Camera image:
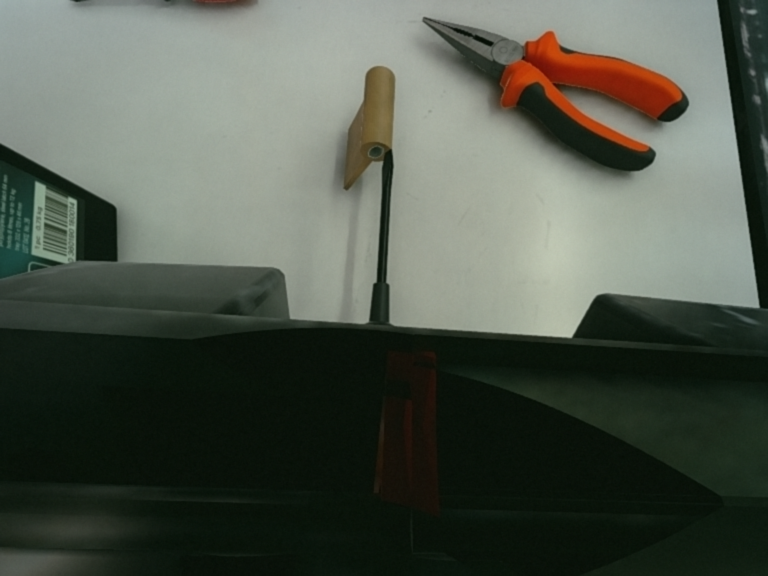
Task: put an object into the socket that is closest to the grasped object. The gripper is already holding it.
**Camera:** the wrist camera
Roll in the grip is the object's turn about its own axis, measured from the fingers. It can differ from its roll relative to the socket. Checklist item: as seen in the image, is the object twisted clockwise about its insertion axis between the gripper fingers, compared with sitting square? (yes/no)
Yes
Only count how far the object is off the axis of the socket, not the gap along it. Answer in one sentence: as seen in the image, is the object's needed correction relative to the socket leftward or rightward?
Its needed correction is leftward.
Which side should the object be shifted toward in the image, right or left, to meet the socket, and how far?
Left, 6.3 mm
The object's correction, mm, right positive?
-6.3 mm
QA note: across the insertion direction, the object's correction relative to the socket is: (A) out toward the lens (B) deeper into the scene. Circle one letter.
B
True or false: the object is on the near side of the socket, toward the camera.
True
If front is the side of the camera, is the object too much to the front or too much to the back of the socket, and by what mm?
Too much to the front, 3.9 mm.
